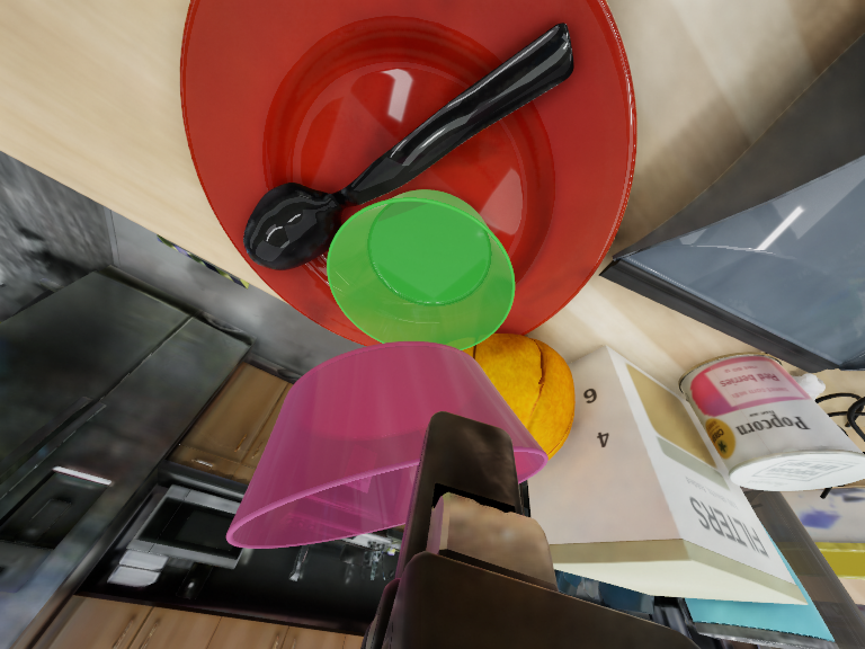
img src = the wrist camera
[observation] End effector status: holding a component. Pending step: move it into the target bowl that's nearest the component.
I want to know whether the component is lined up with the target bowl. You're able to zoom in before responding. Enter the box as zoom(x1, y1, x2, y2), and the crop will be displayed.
zoom(120, 70, 640, 590)
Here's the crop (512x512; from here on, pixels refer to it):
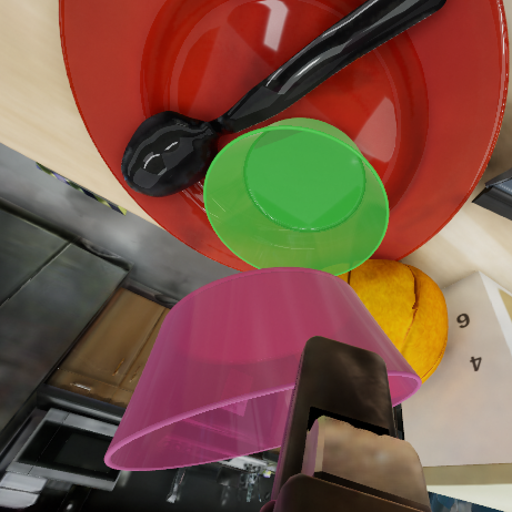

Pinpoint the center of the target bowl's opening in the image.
[294, 220]

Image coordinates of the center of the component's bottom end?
[266, 321]

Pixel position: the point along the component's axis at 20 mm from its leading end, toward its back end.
[271, 359]

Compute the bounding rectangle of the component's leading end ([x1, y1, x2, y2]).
[165, 263, 352, 358]

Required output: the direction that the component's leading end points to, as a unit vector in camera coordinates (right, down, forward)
[-0.22, -0.75, 0.63]

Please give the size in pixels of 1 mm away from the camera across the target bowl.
1.2

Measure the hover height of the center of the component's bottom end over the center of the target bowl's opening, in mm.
66.8 mm

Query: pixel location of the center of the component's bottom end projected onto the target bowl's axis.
[271, 306]

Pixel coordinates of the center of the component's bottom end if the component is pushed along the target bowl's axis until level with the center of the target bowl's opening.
[288, 236]

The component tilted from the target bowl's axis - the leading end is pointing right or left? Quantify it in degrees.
Left, 21°

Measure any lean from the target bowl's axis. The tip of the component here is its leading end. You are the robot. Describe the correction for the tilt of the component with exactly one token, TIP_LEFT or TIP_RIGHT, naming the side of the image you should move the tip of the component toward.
TIP_RIGHT

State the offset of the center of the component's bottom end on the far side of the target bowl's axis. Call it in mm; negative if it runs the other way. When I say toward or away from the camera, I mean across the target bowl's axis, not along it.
15.2

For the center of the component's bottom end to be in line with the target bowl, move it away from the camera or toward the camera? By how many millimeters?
Toward, 15.2 mm
